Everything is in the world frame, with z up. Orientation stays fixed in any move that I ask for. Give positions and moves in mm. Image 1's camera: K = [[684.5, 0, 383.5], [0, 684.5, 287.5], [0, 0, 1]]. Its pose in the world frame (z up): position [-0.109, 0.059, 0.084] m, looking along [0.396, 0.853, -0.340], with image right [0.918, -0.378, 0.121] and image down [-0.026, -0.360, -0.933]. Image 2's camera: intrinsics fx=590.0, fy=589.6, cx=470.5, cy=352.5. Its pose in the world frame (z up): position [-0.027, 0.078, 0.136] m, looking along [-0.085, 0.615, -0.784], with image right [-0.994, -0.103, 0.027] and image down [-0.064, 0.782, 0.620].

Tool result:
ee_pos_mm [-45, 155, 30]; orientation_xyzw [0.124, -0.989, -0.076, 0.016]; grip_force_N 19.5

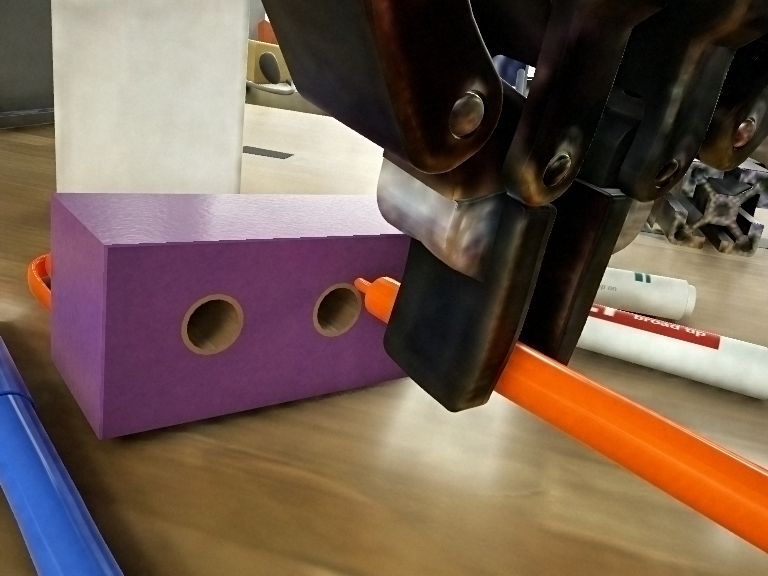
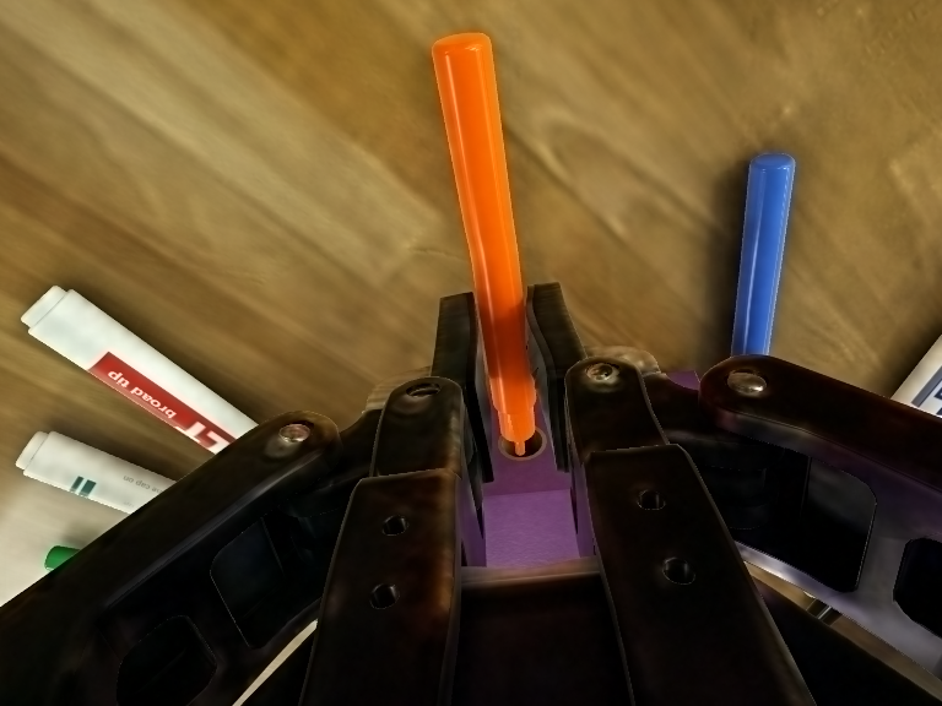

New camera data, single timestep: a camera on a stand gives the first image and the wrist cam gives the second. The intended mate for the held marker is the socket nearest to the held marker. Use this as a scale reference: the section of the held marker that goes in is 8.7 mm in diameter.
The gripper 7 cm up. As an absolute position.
[-45, 155, 100]

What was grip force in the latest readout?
19.5 N

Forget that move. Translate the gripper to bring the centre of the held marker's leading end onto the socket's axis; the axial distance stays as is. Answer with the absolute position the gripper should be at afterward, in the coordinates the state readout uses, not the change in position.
[-46, 155, 21]
